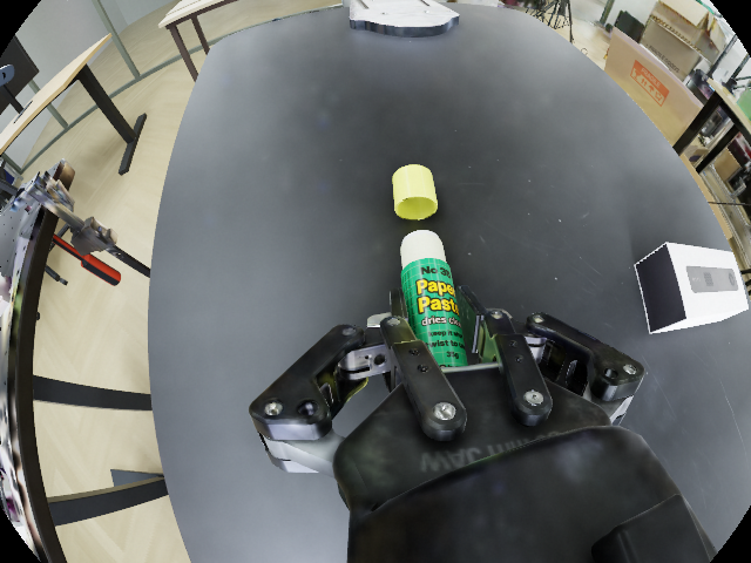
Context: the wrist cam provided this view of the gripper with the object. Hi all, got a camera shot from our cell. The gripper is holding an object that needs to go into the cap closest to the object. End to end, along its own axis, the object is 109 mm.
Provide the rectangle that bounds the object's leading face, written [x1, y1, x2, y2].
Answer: [401, 229, 439, 254]
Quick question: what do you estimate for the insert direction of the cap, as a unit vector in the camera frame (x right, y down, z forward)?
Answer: [-0.04, -0.93, 0.36]
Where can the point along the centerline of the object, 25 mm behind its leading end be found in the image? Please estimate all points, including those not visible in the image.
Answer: (425, 273)
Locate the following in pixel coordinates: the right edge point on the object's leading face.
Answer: (439, 240)
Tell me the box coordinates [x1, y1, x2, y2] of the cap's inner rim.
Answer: [397, 197, 435, 218]
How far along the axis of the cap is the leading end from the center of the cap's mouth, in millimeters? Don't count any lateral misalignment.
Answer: 29.4 mm
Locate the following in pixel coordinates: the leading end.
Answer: (420, 242)
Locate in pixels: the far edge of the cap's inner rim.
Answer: (417, 219)
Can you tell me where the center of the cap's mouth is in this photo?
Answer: (416, 208)
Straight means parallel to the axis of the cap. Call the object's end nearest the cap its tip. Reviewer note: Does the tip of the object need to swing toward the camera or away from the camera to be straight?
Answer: The tip needs to swing 13° toward the camera.
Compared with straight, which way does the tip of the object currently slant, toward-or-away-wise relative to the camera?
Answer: Away from the camera
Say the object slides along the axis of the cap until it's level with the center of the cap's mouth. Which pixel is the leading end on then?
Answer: (416, 205)
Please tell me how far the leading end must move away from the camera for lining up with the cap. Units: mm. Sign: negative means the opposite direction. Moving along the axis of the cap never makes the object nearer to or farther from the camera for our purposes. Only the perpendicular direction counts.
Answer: +3.7
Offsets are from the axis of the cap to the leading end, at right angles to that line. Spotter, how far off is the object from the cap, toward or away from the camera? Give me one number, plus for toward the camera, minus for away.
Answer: +3.7 mm
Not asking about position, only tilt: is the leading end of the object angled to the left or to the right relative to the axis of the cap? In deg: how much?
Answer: left, 2 deg
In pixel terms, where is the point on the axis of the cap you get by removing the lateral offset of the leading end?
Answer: (420, 245)
